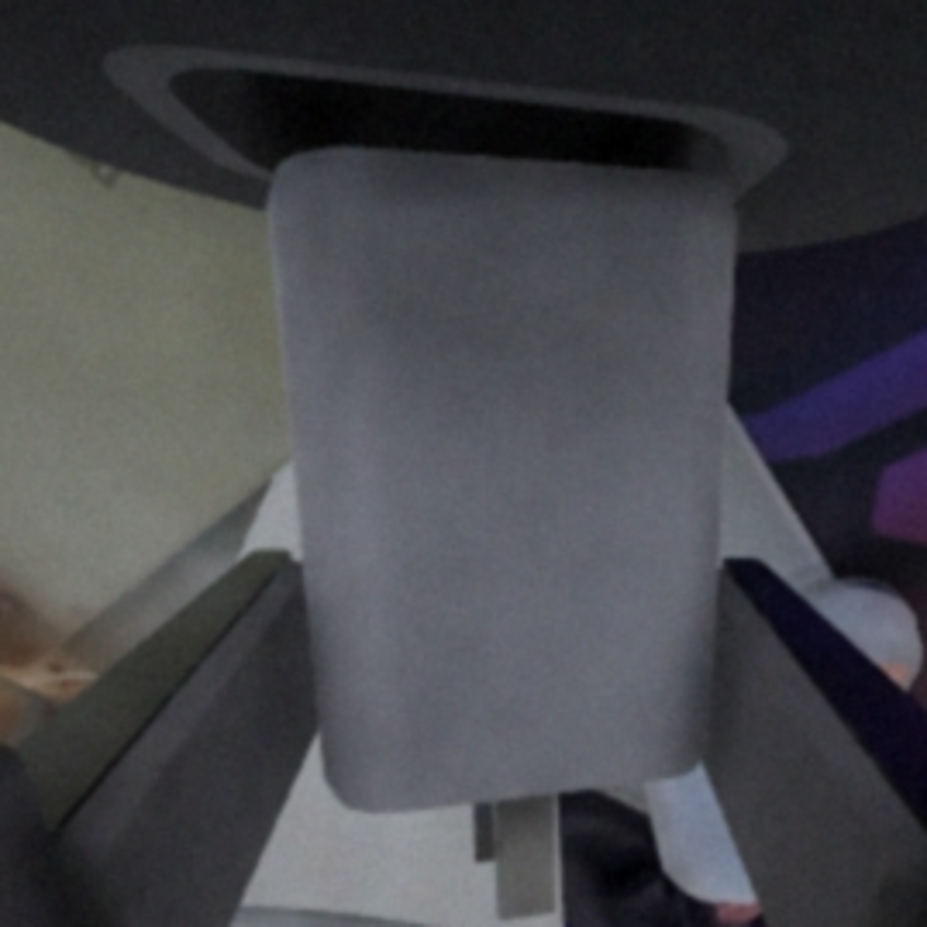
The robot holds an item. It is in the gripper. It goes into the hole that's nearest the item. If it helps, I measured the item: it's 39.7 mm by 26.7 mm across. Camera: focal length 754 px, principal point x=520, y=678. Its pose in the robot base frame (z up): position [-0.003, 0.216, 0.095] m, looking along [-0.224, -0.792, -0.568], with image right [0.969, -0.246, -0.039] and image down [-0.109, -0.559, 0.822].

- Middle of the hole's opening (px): x=461, y=158
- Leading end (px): x=495, y=201
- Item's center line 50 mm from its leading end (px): x=508, y=720
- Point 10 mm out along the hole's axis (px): x=454, y=282
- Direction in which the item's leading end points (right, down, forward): [-0.02, -0.96, -0.28]
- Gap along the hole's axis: 0.31 cm
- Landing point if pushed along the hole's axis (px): x=498, y=161
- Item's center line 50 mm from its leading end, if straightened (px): x=460, y=706
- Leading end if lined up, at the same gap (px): x=459, y=198
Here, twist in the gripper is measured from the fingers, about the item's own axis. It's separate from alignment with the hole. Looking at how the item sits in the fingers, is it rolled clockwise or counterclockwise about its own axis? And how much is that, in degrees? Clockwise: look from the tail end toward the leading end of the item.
Clockwise, 14°
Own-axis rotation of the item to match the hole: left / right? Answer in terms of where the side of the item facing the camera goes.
Left
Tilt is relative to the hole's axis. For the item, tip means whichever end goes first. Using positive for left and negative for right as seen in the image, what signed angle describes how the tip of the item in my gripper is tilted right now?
6°
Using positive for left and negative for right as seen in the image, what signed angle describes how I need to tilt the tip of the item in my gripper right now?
-6°
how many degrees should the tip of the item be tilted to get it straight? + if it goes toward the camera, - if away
+5°
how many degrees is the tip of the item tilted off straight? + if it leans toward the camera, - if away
-5°
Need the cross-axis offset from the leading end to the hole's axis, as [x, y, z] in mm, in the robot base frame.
[-3.3, 0.8, -0.4]
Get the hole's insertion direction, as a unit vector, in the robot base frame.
[0.27, 0.77, -0.57]
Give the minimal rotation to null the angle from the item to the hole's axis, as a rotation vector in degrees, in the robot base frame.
[3, -5, -5]
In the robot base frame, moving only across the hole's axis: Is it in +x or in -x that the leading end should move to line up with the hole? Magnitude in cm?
-x, 0.33 cm
